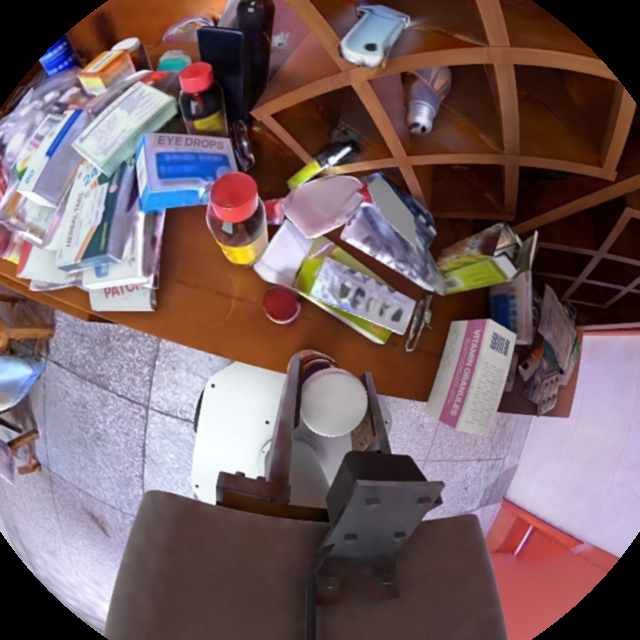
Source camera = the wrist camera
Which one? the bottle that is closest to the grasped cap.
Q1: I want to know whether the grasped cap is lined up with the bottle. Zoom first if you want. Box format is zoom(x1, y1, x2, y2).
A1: zoom(250, 360, 370, 480)
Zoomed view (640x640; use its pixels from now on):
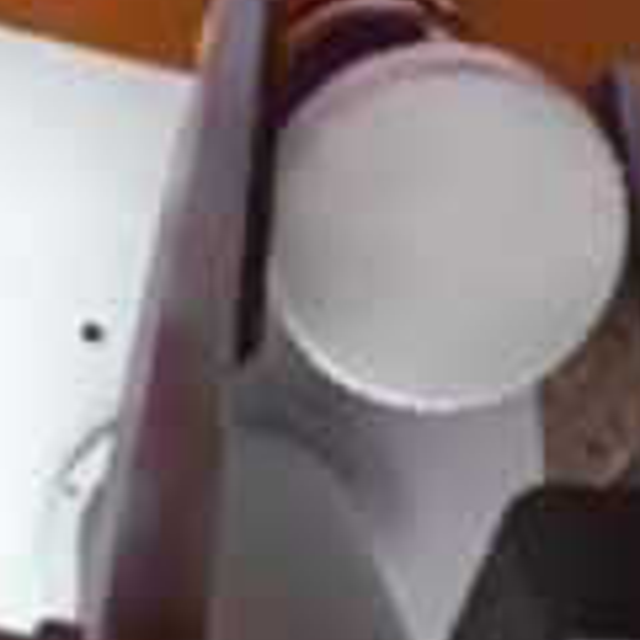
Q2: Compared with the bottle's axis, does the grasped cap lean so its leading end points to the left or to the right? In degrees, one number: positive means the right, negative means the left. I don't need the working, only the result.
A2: 1
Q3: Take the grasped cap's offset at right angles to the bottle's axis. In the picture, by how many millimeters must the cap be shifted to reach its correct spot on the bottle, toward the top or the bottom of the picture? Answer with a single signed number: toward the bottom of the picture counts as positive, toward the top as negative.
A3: -3.6 mm
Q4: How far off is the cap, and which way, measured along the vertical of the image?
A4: 3.6 mm toward the bottom
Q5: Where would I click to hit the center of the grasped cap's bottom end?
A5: [432, 213]
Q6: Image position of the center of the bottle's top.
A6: [382, 125]
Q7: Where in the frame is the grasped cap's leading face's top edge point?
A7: [434, 42]
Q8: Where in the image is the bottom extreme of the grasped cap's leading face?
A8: [429, 373]
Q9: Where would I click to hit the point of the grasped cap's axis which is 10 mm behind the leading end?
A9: [453, 242]
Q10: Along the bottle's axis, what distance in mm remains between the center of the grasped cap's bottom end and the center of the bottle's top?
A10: 30.5 mm
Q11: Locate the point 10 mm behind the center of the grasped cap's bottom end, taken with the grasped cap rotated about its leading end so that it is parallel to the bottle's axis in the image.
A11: [455, 238]
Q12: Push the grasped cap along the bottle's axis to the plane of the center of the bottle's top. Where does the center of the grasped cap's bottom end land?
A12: [375, 153]
